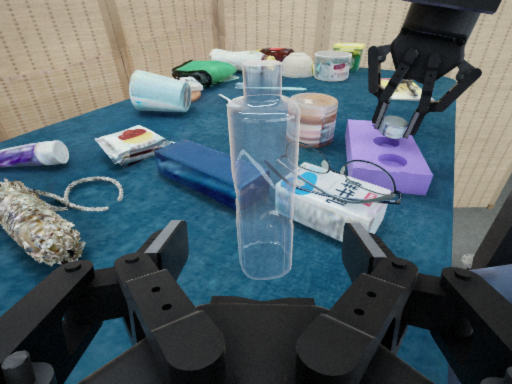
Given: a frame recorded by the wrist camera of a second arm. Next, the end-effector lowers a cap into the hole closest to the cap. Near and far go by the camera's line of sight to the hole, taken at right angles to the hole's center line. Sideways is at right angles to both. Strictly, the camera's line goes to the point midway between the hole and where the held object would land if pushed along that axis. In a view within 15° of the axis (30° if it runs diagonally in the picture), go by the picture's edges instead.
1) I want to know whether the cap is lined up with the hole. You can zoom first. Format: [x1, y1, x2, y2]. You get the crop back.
[340, 90, 440, 190]
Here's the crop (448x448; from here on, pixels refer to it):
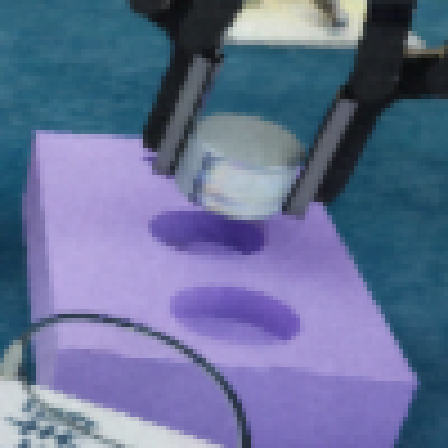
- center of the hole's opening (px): x=206, y=233
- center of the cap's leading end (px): x=228, y=190
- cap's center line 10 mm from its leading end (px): x=239, y=162
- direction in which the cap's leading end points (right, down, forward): [-0.05, 0.74, 0.67]
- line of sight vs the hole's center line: 67°
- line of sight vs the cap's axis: 64°
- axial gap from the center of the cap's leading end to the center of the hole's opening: 14.3 mm
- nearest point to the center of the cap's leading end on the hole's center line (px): x=216, y=191
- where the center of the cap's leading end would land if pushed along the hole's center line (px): x=217, y=231
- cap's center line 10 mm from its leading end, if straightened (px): x=236, y=160
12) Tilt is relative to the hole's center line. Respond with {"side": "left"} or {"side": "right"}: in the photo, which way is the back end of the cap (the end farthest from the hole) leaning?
{"side": "right"}
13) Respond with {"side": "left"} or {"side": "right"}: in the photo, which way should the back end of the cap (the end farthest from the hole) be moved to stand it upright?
{"side": "left"}
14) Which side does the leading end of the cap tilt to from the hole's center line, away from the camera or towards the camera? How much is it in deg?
6° away
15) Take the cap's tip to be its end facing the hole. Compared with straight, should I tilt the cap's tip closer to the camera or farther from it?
Closer to the camera.
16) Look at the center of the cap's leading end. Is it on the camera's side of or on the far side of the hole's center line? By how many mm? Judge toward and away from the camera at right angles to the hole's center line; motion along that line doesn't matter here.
Can't tell exactly from this view: somewhere between 9.0 mm to the camera's side and 7.0 mm to the far side. I'd look again from closer, or from another side.
